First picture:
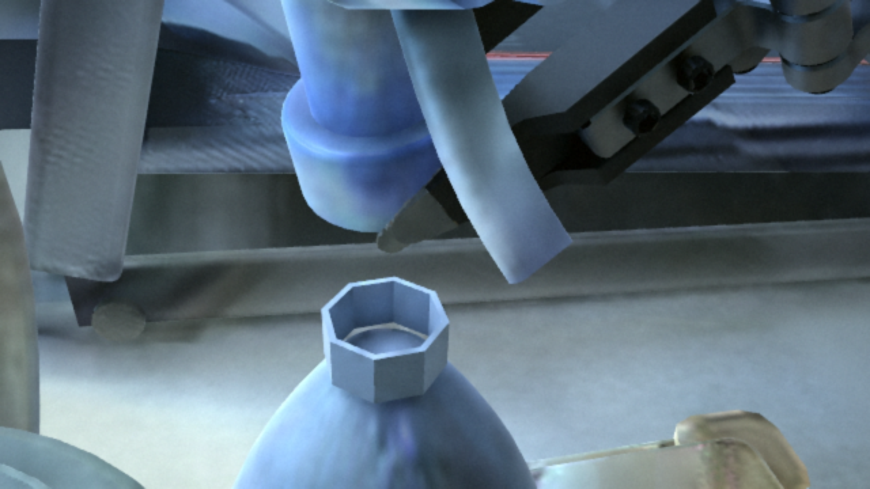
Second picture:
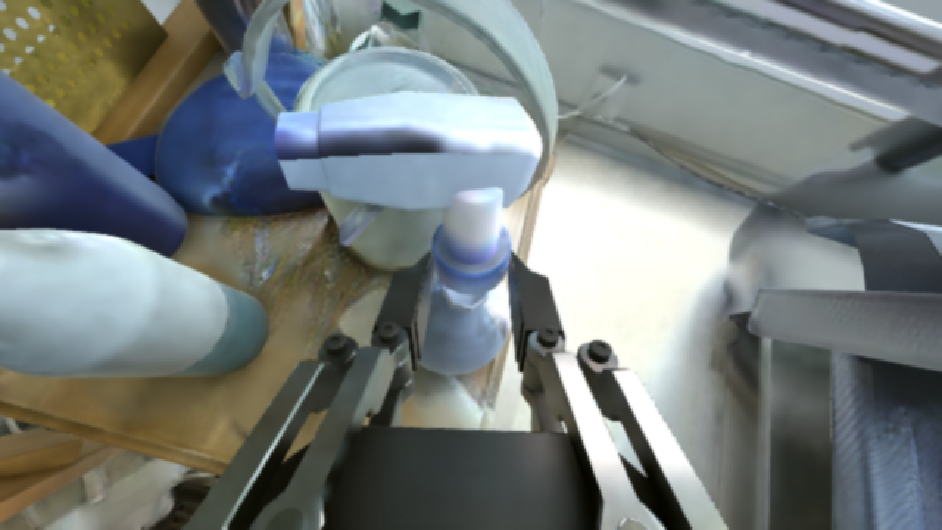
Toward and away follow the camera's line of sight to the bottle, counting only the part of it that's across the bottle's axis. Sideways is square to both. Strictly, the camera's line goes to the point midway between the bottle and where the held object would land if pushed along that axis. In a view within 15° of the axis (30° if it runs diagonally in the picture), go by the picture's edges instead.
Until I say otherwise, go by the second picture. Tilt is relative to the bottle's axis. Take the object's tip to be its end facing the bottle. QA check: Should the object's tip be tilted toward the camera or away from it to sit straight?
The tip should be tilted 9° away from the camera.

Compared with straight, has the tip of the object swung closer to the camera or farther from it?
closer

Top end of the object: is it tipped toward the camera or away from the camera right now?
away

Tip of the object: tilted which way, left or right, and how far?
11° to the right

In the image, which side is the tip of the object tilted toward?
Right

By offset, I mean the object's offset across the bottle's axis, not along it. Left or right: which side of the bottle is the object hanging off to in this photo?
left

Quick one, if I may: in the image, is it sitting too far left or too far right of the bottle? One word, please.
left

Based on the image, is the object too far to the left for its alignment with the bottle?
Yes
